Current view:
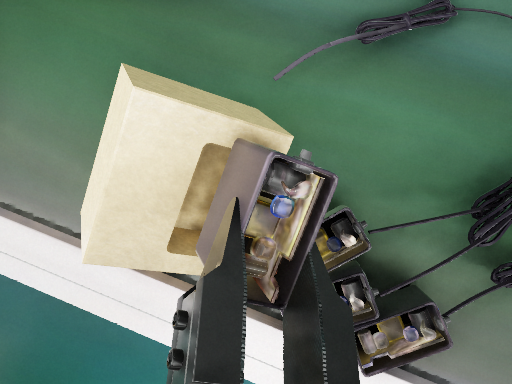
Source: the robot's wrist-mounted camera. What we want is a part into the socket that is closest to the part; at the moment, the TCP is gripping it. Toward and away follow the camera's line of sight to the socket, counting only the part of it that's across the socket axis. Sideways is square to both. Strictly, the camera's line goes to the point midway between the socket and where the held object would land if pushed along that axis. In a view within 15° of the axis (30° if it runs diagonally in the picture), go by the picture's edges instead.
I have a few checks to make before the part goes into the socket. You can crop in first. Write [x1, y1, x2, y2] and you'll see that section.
[130, 80, 420, 370]
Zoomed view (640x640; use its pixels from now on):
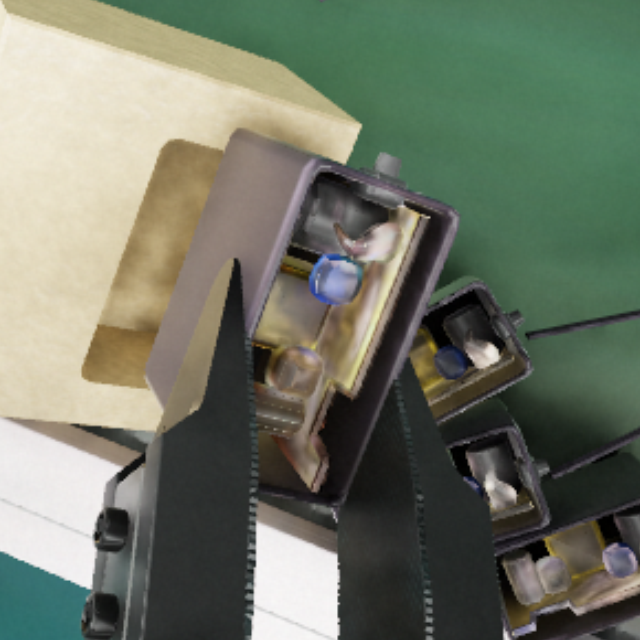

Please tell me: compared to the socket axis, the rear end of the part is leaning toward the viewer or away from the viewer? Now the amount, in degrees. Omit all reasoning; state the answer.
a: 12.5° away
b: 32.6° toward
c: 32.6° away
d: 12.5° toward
d

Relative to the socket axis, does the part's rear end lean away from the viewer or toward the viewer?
toward

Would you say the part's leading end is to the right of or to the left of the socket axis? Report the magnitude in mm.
right, 10.0 mm

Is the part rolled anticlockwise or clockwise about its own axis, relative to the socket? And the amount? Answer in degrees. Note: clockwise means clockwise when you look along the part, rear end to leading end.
clockwise, 3.4°

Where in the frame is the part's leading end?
[249, 272]

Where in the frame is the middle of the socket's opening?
[189, 277]

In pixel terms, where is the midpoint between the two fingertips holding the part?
[303, 283]

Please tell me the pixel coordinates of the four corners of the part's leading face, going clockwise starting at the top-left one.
[232, 121], [357, 169], [264, 409], [138, 378]

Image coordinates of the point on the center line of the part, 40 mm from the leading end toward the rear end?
[332, 344]

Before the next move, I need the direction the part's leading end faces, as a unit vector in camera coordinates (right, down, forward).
[-0.33, -0.23, 0.92]

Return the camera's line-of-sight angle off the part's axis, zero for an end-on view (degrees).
23.3°

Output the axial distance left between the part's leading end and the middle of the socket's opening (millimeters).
8.6 mm

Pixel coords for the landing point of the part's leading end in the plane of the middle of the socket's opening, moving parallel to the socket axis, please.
[234, 251]

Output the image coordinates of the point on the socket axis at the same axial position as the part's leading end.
[202, 299]

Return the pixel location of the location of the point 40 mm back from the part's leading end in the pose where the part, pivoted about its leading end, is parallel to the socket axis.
[340, 397]

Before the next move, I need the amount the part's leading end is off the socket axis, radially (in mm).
10.0 mm
